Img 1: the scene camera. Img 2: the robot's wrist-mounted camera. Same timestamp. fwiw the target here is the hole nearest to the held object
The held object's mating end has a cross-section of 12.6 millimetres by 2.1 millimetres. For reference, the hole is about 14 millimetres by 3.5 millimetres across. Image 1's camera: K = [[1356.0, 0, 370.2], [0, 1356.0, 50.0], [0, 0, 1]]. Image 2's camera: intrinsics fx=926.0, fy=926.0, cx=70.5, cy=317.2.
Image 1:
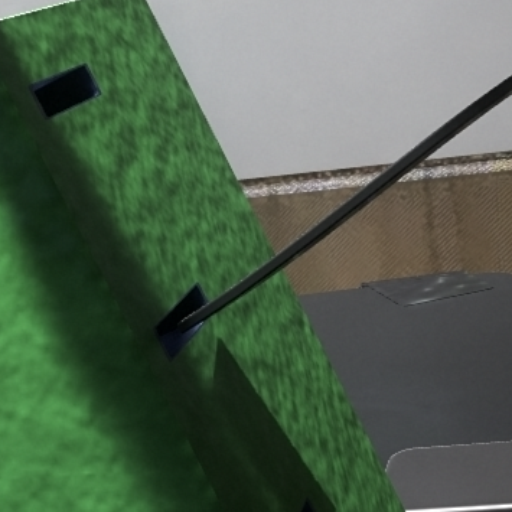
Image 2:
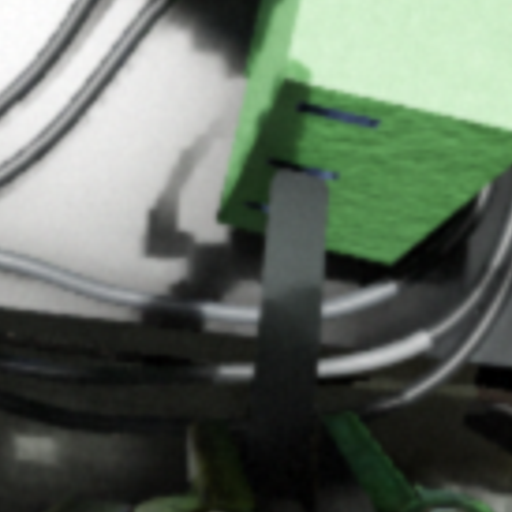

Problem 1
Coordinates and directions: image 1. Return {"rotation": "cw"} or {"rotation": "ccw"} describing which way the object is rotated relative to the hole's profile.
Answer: {"rotation": "cw"}

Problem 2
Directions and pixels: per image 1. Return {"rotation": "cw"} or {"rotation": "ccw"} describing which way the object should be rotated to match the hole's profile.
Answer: {"rotation": "ccw"}

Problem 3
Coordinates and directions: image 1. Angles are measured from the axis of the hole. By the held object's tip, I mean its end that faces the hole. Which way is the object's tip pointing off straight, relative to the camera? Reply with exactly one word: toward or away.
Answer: toward

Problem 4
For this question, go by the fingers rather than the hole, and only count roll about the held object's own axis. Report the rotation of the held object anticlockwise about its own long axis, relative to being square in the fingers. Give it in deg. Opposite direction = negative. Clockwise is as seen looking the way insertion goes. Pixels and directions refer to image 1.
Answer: -11

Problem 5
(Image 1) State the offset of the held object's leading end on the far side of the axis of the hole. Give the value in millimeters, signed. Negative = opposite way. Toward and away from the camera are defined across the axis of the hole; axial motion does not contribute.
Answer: 0

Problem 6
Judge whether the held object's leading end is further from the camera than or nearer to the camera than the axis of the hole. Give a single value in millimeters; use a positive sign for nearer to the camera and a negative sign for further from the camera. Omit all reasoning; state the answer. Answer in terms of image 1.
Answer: 0
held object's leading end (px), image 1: (194, 320)
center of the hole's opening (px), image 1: (184, 320)
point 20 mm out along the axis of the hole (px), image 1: (354, 242)
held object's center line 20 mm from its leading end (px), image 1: (351, 214)
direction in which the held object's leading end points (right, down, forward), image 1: [-0.81, 0.56, 0.14]
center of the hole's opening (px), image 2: (302, 169)
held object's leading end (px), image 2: (301, 173)
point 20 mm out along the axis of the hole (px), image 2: (284, 256)
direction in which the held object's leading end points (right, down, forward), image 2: [0.17, -0.92, 0.36]
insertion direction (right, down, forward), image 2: [0.24, -0.95, 0.21]
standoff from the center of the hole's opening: 1 mm
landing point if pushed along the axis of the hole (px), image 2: (302, 170)
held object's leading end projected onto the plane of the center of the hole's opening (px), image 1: (187, 323)
